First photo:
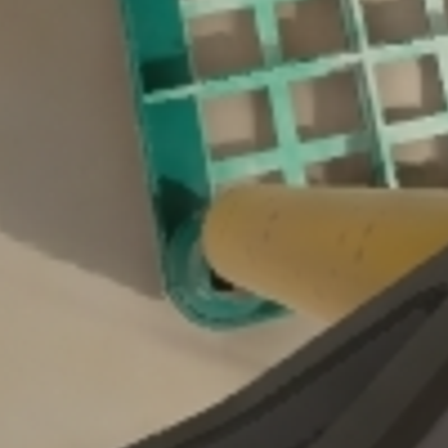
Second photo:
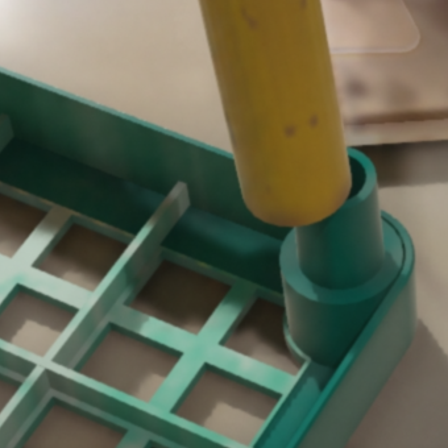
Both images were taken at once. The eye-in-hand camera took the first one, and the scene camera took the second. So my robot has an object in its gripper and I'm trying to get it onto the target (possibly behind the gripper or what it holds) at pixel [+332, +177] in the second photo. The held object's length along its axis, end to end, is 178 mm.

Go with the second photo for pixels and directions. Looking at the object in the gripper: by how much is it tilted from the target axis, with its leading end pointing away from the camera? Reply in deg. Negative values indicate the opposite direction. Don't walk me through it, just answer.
-3
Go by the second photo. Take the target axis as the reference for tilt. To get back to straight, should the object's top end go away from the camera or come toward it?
Toward
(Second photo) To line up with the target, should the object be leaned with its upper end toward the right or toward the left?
Its upper end should be leaned toward the right.
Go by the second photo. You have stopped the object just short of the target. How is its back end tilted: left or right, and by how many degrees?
Left, 3°
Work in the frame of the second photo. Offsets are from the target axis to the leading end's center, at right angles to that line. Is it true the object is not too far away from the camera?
Yes
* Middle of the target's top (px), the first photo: [237, 271]
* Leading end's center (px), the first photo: [249, 234]
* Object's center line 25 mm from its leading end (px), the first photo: [276, 240]
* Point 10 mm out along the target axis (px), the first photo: [243, 275]
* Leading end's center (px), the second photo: [296, 185]
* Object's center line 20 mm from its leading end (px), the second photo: [280, 105]
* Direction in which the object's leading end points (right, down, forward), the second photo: [0.15, 0.69, 0.71]
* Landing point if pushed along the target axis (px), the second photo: [298, 197]
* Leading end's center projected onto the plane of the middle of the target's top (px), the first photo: [247, 233]
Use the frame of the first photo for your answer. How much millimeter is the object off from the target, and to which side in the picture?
2 mm to the right
